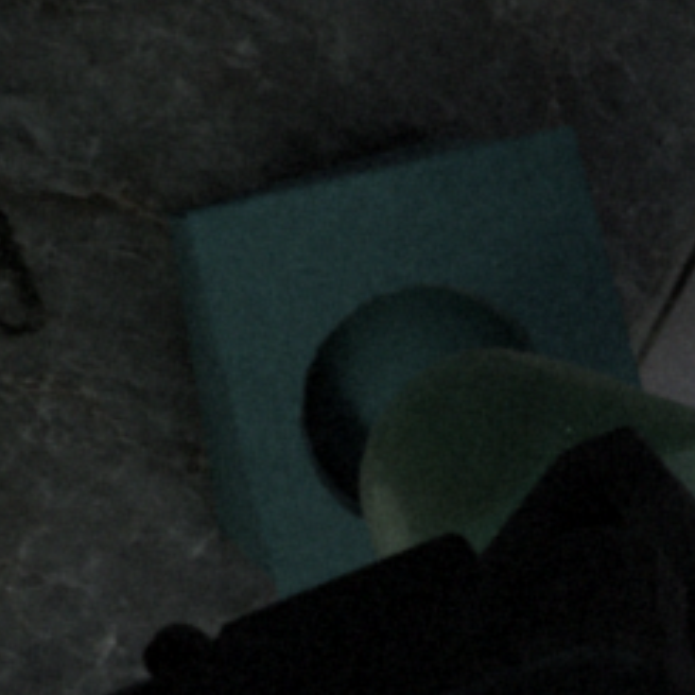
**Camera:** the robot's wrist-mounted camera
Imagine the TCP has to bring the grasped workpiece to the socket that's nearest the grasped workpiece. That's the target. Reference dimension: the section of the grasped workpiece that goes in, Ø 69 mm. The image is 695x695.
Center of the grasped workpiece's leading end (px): (470, 458)
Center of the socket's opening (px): (429, 407)
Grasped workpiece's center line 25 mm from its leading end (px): (515, 499)
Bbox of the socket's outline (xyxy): [300, 282, 549, 534]
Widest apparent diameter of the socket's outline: 257 px
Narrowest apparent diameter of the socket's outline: 245 px
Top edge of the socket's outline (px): (431, 282)
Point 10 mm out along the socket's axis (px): (431, 409)

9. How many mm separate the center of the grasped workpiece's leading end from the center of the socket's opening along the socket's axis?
Unclear from nearly end-on: probably 20 to 52 mm. A side view would help.
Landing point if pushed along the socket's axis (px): (458, 445)
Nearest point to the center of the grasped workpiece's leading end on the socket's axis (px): (438, 415)

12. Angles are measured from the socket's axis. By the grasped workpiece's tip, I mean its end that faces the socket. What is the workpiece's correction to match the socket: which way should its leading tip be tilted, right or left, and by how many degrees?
Right, 19.1 degrees

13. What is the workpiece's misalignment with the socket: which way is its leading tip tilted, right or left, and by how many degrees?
Left, 19.1 degrees

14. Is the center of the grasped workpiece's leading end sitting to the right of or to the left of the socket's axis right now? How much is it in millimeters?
Right, 8 mm

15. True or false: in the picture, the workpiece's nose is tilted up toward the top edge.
True

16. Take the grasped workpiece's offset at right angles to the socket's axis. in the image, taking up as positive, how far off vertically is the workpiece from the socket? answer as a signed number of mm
-11 mm

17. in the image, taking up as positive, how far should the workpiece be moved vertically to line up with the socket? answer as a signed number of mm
+11 mm
